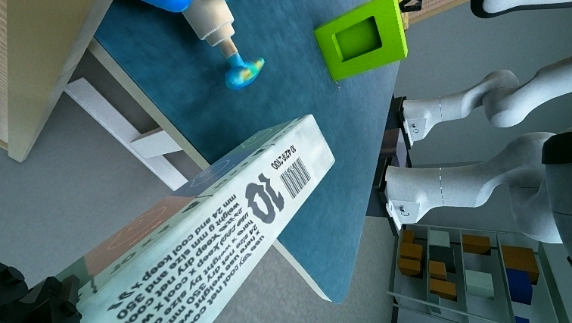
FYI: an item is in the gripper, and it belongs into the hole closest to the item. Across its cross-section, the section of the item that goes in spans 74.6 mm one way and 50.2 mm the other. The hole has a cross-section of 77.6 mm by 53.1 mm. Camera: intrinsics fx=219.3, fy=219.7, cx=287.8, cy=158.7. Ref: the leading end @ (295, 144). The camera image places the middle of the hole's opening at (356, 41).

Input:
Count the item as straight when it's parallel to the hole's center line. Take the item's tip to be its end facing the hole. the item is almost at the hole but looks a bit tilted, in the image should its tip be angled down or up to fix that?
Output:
its tip should be angled up.
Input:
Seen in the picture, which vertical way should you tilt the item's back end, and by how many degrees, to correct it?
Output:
Down, 6°
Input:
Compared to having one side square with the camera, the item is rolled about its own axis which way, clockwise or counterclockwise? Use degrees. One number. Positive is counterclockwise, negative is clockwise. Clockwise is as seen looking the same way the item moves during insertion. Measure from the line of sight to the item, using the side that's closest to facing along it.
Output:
-22
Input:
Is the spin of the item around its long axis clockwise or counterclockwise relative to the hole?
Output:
Counterclockwise
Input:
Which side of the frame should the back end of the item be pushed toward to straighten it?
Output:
Right
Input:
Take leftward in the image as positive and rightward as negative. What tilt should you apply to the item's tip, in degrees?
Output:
10°
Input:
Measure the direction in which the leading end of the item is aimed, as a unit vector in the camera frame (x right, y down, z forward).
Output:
[0.55, -0.54, 0.64]
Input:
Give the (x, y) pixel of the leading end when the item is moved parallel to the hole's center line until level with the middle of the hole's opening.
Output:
(357, 42)
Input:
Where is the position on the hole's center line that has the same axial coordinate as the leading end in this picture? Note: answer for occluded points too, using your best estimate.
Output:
(292, 141)
